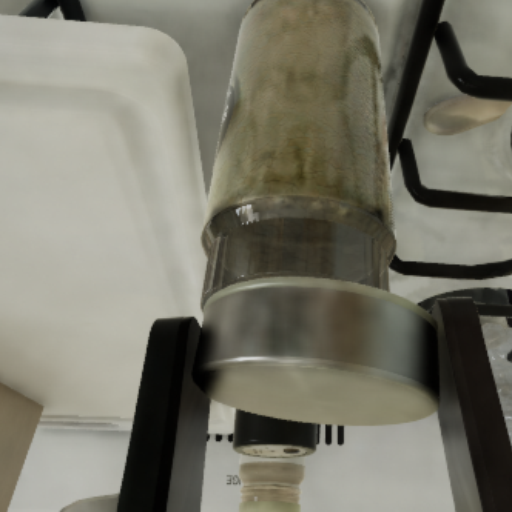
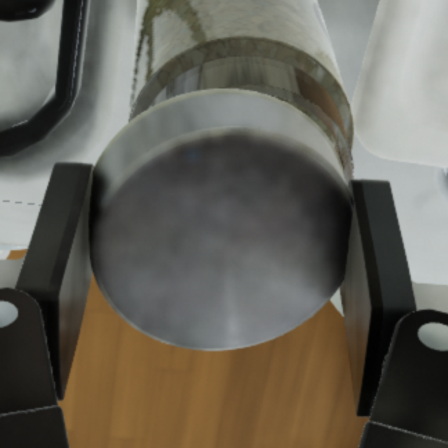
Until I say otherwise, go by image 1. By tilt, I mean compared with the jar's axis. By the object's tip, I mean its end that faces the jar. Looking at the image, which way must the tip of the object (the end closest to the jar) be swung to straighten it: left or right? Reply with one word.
left

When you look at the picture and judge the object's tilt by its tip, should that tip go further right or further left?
The tip should go further left.

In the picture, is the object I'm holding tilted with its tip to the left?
No

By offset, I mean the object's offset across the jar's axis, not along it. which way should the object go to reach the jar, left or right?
left

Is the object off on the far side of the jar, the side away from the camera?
No

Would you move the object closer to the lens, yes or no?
No
